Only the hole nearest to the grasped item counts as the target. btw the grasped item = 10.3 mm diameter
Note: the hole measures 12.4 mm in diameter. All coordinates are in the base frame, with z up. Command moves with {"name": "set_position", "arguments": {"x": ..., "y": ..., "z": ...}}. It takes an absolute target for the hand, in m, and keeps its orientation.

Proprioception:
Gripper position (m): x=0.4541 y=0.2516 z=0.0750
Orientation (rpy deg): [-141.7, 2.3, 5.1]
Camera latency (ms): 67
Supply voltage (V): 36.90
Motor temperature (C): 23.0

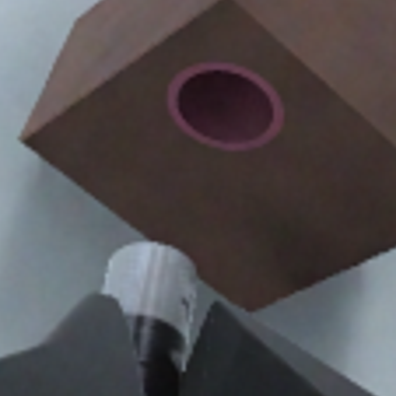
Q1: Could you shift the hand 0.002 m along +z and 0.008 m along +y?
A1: {"name": "set_position", "arguments": {"x": 0.4541, "y": 0.2596, "z": 0.0770}}
